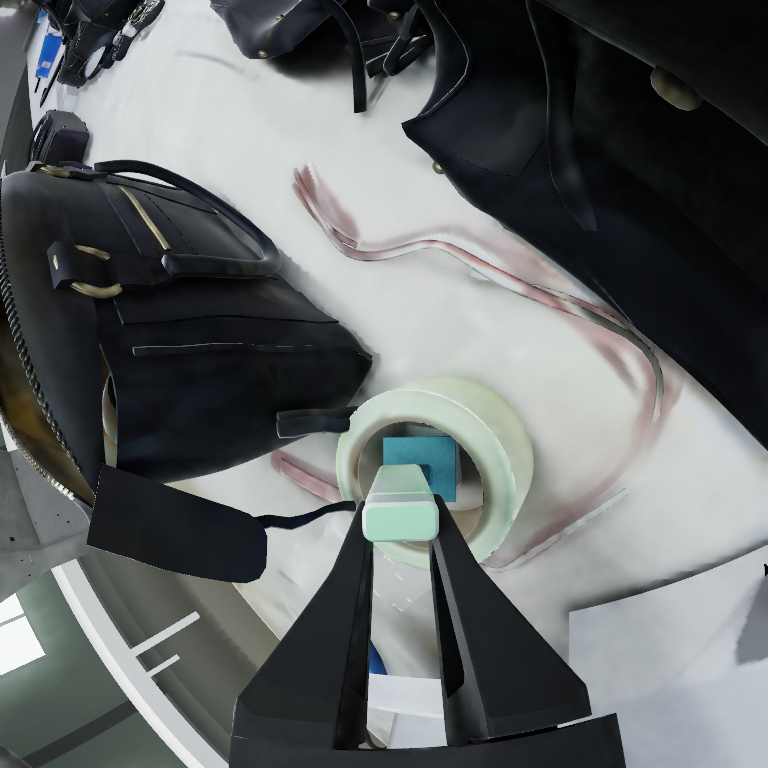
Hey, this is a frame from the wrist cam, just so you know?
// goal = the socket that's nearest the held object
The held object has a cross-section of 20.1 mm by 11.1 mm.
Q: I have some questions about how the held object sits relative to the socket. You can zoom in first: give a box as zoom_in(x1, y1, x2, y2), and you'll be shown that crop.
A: zoom_in(350, 420, 460, 530)
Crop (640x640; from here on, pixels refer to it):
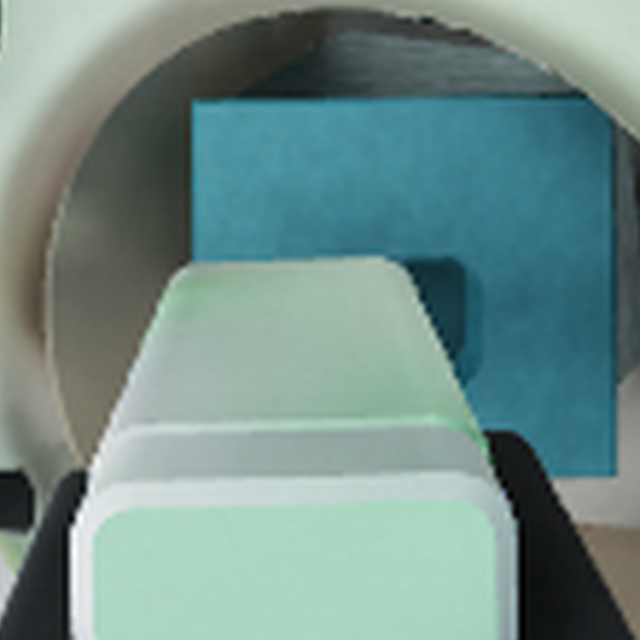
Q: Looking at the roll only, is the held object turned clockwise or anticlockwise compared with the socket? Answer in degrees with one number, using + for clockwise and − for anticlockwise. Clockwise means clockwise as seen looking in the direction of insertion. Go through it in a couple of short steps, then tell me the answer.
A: Across its leading end, its midline runs from [166, 329] to [413, 322]
Matched to the socket, that would run from [166, 327] to [413, 324]
So it's rolled about 1° anticlockwise
Answer: -1
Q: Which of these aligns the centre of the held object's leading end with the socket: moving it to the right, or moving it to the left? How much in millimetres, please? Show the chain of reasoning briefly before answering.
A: Leading end at [290, 326], socket at [368, 324]
Gap along the axis ≈ 21.0 mm
Pushed straight in, it lands at [292, 309]
Its miss has a component of 76.4 px to the left
Scale that way ≈ 11.07 px/mm
Offset = 76.4 / 11.07 = 6.9 mm
Answer: 6.9 mm right
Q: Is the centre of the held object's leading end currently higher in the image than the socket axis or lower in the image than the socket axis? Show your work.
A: Leading end at [290, 326], socket at [368, 324]
Gap along the axis ≈ 21.0 mm
Pushed straight in, it lands at [292, 309]
Its miss has a component of 15.6 px toward the top of the picture
Scale that way ≈ 10.96 px/mm
Offset = 15.6 / 10.96 = 1.4 mm
Answer: higher
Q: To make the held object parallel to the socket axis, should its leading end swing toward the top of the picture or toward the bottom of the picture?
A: down
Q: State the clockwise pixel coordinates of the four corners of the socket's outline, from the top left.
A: [251, 261], [483, 257], [484, 387], [253, 391]
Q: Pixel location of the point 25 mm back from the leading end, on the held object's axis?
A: [290, 375]
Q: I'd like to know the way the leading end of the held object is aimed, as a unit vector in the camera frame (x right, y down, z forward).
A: [0.04, 0.09, 0.99]
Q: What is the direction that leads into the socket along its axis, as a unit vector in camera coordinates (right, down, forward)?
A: [0.05, 0.16, 0.99]
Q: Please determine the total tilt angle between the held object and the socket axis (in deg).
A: 4
